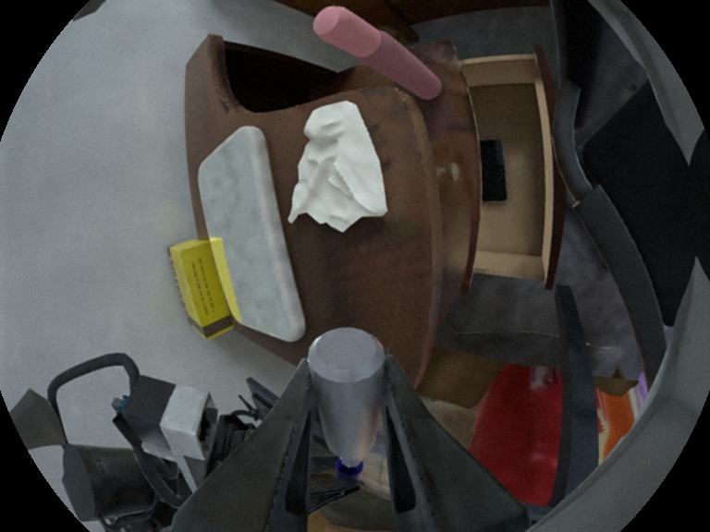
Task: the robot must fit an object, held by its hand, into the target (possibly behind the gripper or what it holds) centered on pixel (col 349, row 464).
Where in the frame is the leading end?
(351, 458)
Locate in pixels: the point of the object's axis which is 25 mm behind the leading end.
(350, 443)
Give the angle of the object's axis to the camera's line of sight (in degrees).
21
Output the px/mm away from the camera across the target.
1.3
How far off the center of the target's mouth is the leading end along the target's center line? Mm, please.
10.2 mm
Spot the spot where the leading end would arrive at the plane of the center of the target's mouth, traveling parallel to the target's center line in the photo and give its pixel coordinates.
(349, 463)
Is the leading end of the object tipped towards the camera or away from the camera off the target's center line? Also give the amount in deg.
5° away
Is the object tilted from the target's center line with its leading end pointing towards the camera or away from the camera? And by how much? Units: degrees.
5° away
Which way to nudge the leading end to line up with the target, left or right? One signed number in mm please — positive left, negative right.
+0.3
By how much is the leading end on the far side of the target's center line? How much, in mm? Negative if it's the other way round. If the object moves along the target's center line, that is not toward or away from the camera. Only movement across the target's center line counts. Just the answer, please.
+0.5
